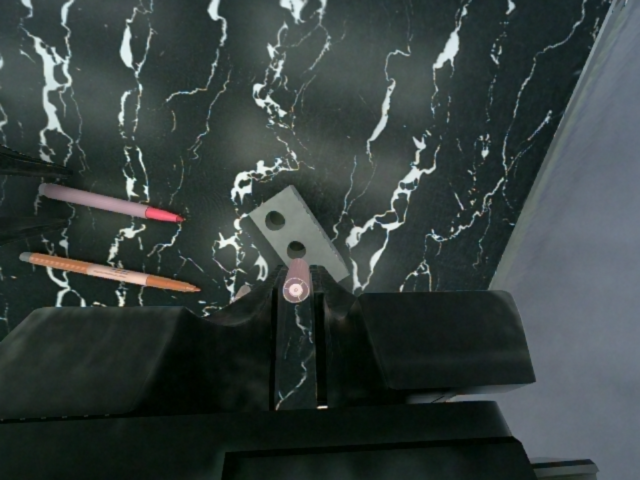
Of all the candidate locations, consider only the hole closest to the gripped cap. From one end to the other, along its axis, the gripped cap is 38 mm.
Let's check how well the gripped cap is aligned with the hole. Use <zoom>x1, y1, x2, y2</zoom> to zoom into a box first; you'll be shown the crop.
<zoom>250, 220, 350, 320</zoom>
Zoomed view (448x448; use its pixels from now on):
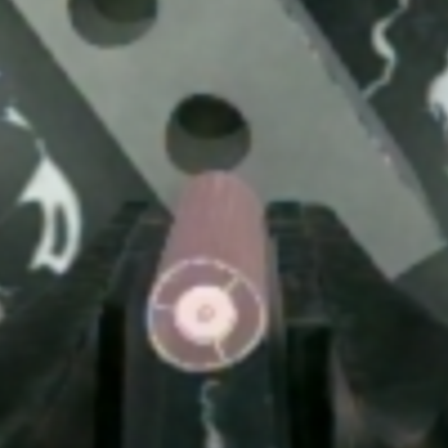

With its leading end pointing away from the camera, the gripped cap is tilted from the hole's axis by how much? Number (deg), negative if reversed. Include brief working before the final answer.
If it were straight, the gripped cap would be seen about 20° from end-on
It's seen about 16° from end-on
Its rear end leans 20 - 16 = 4° toward the camera, so its leading end points away from the camera
So: 4

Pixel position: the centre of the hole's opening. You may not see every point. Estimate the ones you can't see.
(206, 136)

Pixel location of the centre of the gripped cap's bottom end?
(218, 212)

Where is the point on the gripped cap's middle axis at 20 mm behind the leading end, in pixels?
(212, 259)

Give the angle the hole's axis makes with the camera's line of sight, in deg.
16 deg

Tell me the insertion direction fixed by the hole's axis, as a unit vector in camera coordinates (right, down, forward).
[-0.05, -0.23, 0.97]

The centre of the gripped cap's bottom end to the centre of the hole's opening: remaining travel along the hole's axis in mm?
Hard to tell at this size: roughly 16 to 35 mm. A closer look would settle it.

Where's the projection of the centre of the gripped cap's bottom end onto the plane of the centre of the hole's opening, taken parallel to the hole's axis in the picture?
(225, 153)
